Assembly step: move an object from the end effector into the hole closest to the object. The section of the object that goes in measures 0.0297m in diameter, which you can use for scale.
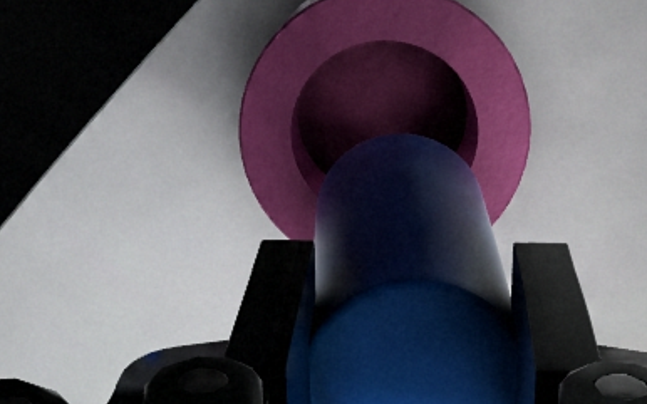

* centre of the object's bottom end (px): [399, 210]
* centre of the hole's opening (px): [384, 134]
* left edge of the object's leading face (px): [316, 210]
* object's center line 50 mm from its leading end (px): [408, 343]
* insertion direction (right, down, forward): [0.03, -0.28, 0.96]
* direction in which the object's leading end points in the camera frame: [0.03, -0.41, 0.91]
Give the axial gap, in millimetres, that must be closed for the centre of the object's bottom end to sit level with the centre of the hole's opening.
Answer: Hard to tell when looking along the axis: roughly 0 to 15 mm. A side view would settle it.
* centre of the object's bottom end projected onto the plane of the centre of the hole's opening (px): [398, 201]
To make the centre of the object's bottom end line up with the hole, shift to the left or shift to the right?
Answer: left
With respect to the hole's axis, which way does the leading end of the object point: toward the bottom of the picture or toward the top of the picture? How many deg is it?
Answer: up, 8°
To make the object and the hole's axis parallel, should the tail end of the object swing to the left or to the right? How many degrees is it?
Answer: 0°
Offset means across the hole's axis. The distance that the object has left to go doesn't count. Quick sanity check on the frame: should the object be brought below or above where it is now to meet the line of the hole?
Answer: Above
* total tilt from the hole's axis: 8°
